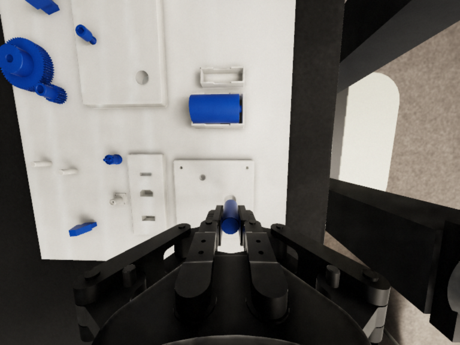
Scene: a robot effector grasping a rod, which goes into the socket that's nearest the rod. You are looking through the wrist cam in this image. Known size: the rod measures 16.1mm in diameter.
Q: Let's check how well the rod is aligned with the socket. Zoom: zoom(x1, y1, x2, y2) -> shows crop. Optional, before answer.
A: zoom(180, 140, 280, 240)
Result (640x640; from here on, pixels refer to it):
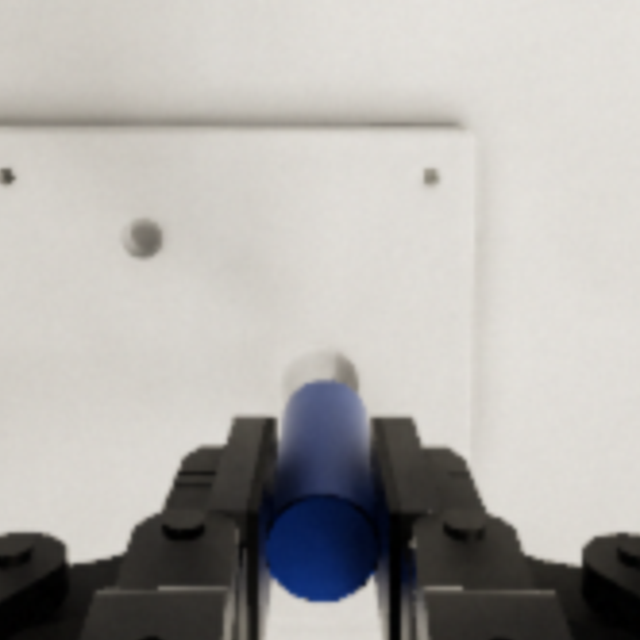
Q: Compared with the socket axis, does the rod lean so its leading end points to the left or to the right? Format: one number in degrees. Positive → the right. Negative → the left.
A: -1.4
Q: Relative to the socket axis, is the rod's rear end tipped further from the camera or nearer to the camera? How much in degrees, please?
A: further, 0.9 deg
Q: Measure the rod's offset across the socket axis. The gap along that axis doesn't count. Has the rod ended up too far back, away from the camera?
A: No
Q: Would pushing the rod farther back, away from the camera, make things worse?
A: No
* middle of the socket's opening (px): [318, 385]
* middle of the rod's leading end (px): [325, 420]
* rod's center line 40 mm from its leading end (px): [322, 518]
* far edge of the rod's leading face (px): [320, 460]
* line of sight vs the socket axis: 17.8 deg
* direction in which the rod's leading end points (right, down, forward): [0.01, -0.14, 0.99]
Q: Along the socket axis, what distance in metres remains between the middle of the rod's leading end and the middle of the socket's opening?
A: Unclear from this far: about 0.024 to 0.046 m. A closer look would settle it.
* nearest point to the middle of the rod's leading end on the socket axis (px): [313, 428]
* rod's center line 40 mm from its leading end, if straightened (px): [316, 514]
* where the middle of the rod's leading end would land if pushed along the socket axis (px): [328, 377]
